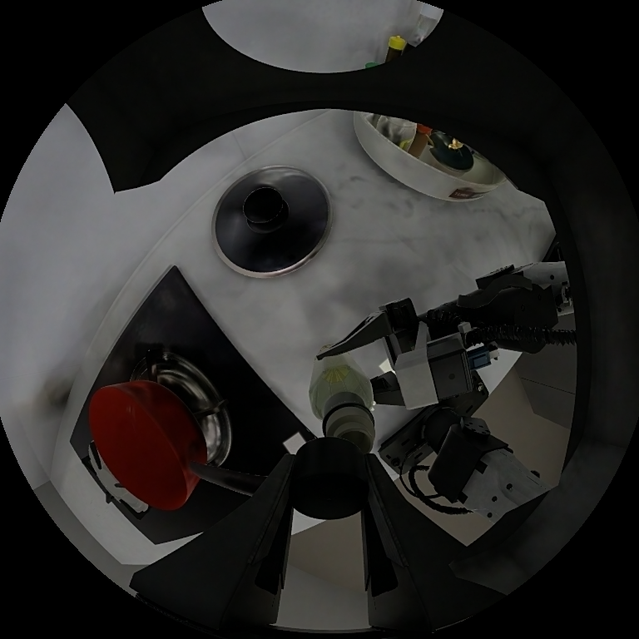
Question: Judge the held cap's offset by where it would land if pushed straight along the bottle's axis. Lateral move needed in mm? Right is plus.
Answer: 11.6 mm

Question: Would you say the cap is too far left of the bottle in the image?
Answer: Yes

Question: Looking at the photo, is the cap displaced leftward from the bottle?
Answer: Yes

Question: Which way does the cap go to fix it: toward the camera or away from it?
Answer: Toward the camera, 2.4 mm.

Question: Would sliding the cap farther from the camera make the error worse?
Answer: Yes

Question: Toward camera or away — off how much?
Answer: 2.4 mm away from the camera.

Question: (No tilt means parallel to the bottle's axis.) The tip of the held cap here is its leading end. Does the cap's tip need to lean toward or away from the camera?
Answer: It needs to lean away from the camera.

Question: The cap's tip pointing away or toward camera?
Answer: toward

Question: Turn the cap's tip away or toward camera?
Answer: away
